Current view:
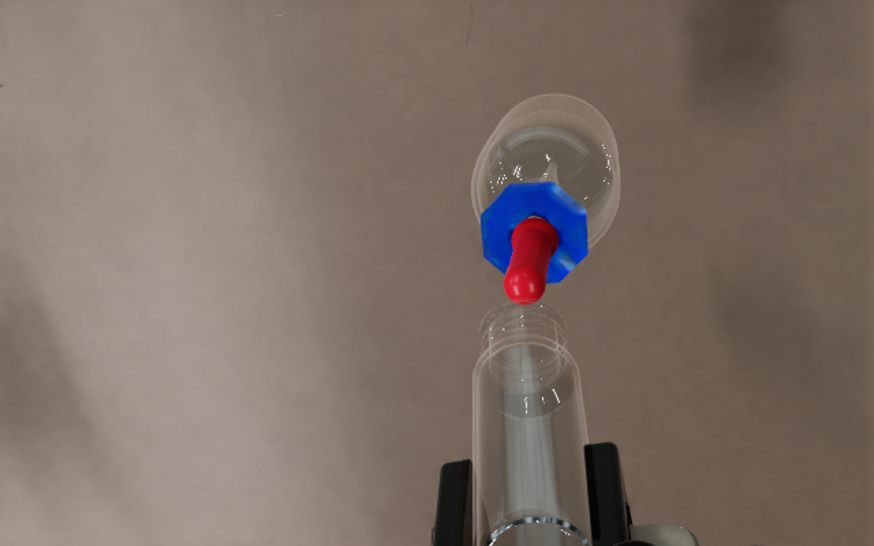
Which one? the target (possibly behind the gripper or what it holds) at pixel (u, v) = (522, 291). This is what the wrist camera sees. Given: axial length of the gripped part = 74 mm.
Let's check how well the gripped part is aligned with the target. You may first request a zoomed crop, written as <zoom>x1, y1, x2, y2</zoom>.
<zoom>440, 230, 620, 410</zoom>
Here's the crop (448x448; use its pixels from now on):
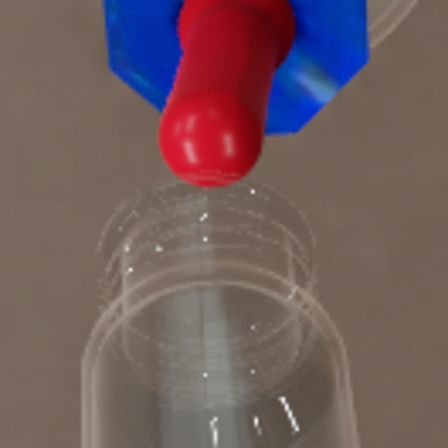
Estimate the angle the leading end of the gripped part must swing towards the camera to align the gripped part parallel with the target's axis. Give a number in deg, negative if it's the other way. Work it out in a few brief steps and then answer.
Leading end at [205, 253]
20 mm back along its center line: [214, 381]
If it were straight, that would be at [186, 343]
The difference has a component of 34.6 px further from the camera
At about 8.73 px/mm, that's 34.6 / 8.73 = 4.0 mm
Its tail end leans asin(4.0 / 20) = 12° that way, so its leading end points nearer to the camera
Final answer: -12
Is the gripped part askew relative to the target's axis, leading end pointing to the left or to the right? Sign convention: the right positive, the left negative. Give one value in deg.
-10
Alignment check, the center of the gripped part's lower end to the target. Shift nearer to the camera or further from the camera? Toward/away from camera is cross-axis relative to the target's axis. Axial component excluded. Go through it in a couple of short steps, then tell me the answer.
Leading end at [205, 253], target at [206, 153]
Gap along the axis ≈ 30.0 mm
Pushed straight on, it lands at [230, 140]
Its miss has a component of 18.3 px nearer to the camera
Scale that way ≈ 7.63 px/mm
Offset = 18.3 / 7.63 = 2.4 mm
Final answer: Further
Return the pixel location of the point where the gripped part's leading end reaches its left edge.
[98, 240]
